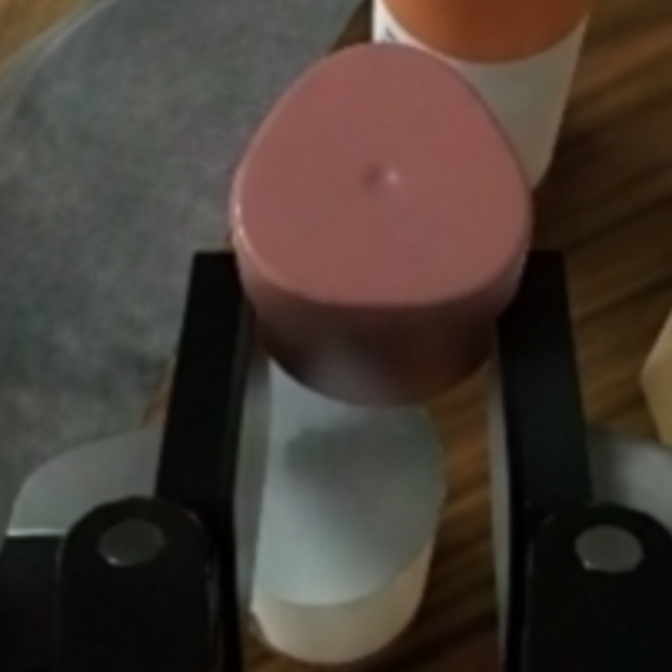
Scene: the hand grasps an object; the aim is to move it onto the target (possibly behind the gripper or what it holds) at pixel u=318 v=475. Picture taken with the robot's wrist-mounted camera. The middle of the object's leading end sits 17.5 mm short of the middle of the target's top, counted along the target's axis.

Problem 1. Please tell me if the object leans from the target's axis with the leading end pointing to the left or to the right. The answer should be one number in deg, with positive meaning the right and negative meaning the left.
0
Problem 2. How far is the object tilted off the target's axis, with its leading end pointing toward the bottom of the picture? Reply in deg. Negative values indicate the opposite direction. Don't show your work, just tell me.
5
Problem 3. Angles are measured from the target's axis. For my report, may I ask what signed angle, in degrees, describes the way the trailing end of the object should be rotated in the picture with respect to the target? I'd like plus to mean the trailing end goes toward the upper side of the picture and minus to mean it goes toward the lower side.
-5°
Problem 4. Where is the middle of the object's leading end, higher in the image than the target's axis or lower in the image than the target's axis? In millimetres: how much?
16.7 mm higher
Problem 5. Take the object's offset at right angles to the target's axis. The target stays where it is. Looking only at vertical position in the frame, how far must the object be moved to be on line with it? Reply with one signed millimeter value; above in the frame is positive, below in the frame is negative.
-16.7 mm
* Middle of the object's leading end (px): (378, 276)
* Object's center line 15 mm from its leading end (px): (380, 218)
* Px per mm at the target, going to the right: 9.5
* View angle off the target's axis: 10°
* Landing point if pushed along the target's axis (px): (377, 321)
